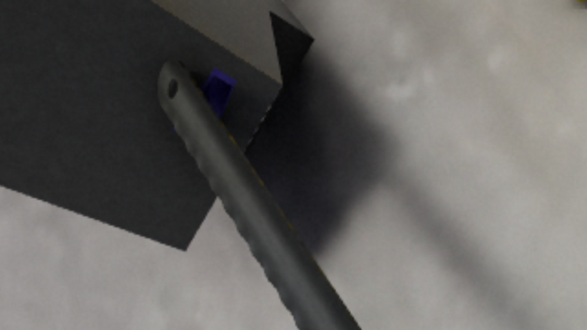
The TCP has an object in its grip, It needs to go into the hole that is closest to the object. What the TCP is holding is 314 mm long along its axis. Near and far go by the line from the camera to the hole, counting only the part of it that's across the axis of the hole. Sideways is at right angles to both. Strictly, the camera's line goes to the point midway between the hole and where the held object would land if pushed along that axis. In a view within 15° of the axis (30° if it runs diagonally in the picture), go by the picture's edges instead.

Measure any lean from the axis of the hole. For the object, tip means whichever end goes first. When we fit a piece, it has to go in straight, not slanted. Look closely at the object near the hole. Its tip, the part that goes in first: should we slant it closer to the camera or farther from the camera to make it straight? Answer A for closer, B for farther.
B

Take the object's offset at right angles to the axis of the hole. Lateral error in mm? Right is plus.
-7.7 mm

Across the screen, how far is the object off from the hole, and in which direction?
7.7 mm to the left

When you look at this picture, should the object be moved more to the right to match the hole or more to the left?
right

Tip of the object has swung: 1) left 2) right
1

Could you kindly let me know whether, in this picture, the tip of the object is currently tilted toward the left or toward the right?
The tip is tilted toward the left.

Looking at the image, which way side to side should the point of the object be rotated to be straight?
Right

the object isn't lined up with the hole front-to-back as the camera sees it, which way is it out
forward, toward the camera
